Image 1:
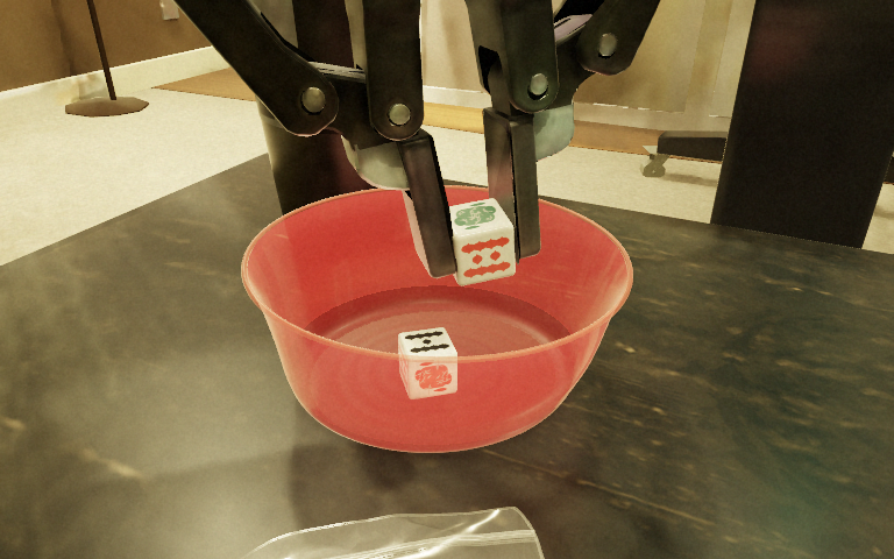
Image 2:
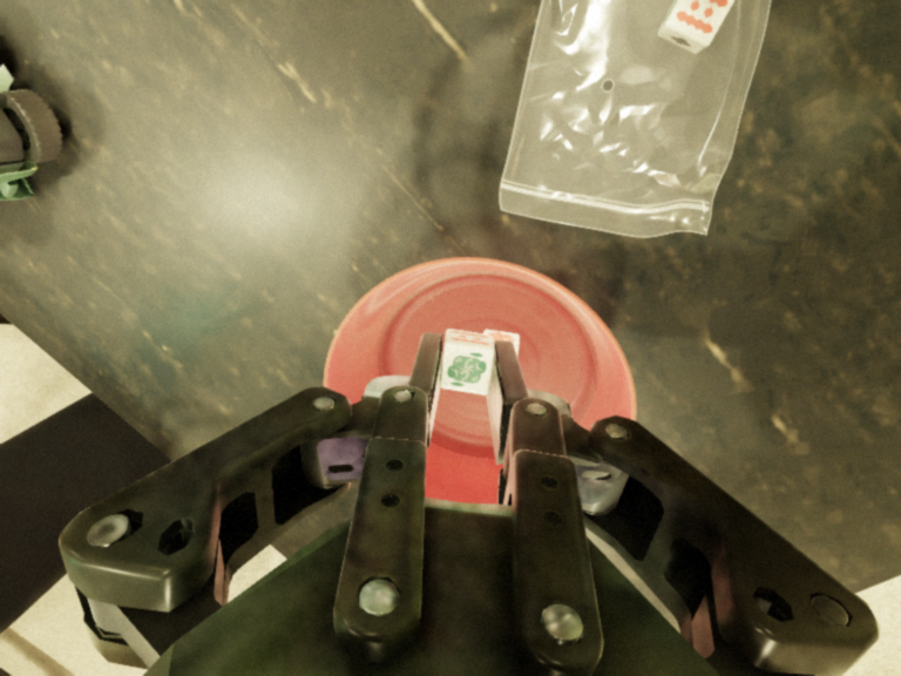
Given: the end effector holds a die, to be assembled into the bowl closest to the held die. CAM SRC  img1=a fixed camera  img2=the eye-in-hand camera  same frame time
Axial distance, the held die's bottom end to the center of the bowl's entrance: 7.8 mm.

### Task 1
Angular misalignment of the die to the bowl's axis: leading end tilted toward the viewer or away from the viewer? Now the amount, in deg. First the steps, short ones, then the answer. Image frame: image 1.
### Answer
Leading end at (479, 266)
10 mm back along its center line: (476, 235)
If it were straight, that would be at (480, 232)
The difference has a component of 2.3 px toward the viewer
At about 1.54 px/mm, that's 2.3 / 1.54 = 1.5 mm
Its back end leans asin(1.5 / 10) = 9° that way, so its leading end points away from the viewer
Answer: Away, 9 degrees

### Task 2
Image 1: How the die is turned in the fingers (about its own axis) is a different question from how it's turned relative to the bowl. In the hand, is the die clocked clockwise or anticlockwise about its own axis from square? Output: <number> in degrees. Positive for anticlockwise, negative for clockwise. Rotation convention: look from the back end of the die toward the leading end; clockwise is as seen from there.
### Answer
-1

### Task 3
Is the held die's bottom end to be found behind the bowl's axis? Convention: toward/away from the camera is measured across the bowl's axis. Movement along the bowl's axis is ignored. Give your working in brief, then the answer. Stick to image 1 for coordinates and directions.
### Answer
Image 1: leading end at (479, 266), bowl at (438, 250)
Image 2: leading end at (466, 353), bowl at (470, 414)
Let g be the gap along the axis, d the offset away from image 1's camera, and s the offset to the right in image 1
s ≈ 12.0 mm
In image 1 it looks -4.2 mm out along the axis: 0.9 g + 0.43 d - 0.01 s = -4.2
In image 2 it looks -19.6 mm out along the axis: 0.52 g + 0.84 d - 0.16 s = -19.6
Solving: g = 7.8 mm, d = -25.9 mm
Answer: No

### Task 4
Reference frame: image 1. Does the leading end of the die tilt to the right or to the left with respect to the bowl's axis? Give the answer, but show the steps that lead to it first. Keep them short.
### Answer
Leading end at (479, 266)
10 mm back along its center line: (476, 235)
If it were straight, that would be at (480, 232)
The difference has a component of 3.8 px to the left
At about 3.76 px/mm, that's 3.8 / 3.76 = 1.0 mm
Its back end leans asin(1.0 / 10) = 6° that way, so its leading end points to the right
Answer: Right

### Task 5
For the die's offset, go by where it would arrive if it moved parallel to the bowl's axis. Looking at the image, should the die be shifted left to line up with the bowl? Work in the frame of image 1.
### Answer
Yes

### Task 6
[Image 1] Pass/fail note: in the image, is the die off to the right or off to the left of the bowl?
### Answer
Off to the right
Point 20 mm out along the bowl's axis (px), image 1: (439, 189)
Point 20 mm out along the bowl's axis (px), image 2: (463, 443)
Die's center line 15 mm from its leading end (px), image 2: (466, 367)
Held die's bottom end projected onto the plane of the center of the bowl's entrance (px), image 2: (469, 344)
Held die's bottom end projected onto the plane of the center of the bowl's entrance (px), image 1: (477, 291)

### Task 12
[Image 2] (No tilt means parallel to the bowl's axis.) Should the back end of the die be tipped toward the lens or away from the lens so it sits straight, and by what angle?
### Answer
Away from the lens, 8°

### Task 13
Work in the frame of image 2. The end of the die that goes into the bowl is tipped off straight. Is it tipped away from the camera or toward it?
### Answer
away
